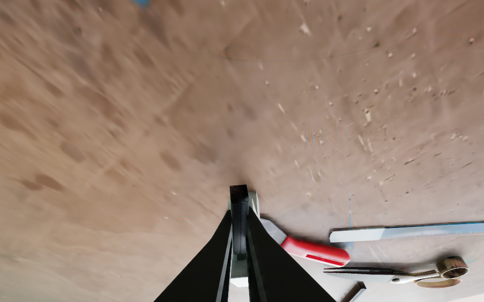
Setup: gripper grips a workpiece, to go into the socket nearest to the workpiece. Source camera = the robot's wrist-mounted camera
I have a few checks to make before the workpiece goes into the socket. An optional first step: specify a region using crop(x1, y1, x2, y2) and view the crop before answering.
crop(160, 190, 260, 290)
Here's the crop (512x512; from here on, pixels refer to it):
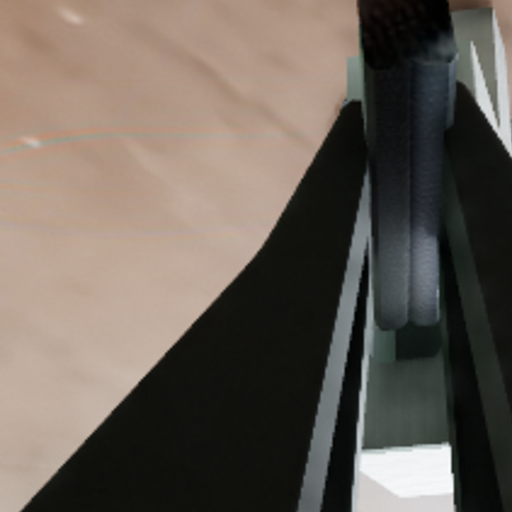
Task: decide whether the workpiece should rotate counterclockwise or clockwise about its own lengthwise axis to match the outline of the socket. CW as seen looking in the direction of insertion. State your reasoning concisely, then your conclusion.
Across its leading end, its midline runs from [371, 286] to [437, 278]
Matched to the socket, that would run from [371, 283] to [437, 282]
So it's rolled about 5° counterclockwise
Answer: Clockwise
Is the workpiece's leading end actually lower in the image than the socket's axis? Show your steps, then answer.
Leading end at [404, 282], socket at [404, 306]
Gap along the axis ≈ 1.8 mm
Pushed straight in, it lands at [406, 286]
Its miss has a component of 19.9 px up in the image
Scale that way ≈ 7.86 px/mm
Offset = 19.9 / 7.86 = 2.5 mm
Answer: No
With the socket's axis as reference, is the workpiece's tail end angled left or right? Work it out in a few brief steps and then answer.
Leading end at [404, 282]
50 mm back along its center line: [406, 69]
If it were straight, that would be at [303, 131]
The difference has a component of 96.5 px right
At about 9.51 px/mm, that's 96.5 / 9.51 = 10.1 mm
Its tail end leans asin(10.1 / 50) = 12° that way, so its leading end points left
Answer: Right
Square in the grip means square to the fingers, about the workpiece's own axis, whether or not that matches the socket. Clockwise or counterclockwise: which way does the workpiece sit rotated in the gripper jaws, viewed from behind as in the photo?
Counterclockwise
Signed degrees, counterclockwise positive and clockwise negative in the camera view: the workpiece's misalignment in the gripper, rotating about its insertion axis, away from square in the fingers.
6°
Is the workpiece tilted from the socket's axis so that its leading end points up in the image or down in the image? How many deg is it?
Down, 7 degrees
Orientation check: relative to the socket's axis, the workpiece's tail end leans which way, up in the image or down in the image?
Up
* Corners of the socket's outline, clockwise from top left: [368, 261], [437, 253], [442, 356], [368, 363]
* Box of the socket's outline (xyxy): [368, 253, 442, 363]
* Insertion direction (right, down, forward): [0.19, 0.69, 0.70]
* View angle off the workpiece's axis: 23 degrees
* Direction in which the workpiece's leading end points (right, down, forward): [-0.02, 0.79, 0.62]
